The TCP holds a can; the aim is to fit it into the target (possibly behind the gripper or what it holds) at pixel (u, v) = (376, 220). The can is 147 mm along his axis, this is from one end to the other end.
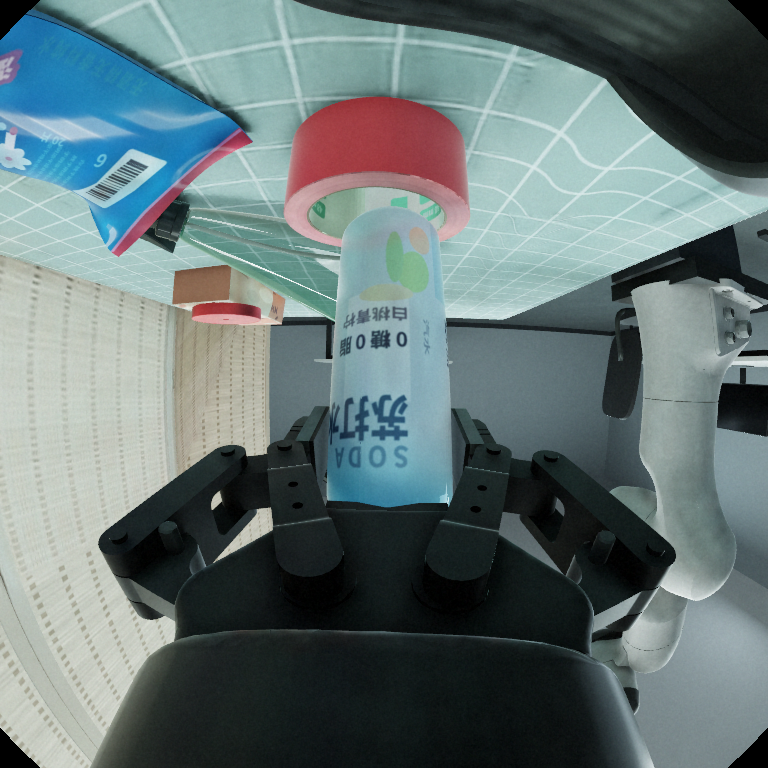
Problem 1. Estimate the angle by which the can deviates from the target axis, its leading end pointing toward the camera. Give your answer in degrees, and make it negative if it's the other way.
-19.0

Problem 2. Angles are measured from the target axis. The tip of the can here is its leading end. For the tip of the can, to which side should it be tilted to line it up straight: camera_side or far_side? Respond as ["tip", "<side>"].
["tip", "camera_side"]

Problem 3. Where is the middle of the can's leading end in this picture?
x=390, y=232

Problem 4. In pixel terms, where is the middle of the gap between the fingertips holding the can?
x=390, y=431

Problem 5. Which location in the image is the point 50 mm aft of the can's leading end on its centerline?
x=390, y=312

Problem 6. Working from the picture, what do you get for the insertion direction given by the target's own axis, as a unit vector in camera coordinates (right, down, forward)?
[0.02, -1.00, -0.03]

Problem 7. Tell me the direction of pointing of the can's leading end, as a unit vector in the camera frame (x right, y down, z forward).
[0.01, -0.96, 0.29]

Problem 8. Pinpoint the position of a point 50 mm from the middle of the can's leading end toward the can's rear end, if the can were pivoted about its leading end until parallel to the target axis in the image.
x=389, y=322

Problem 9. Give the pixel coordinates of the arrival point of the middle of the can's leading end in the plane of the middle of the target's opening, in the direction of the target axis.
x=390, y=220
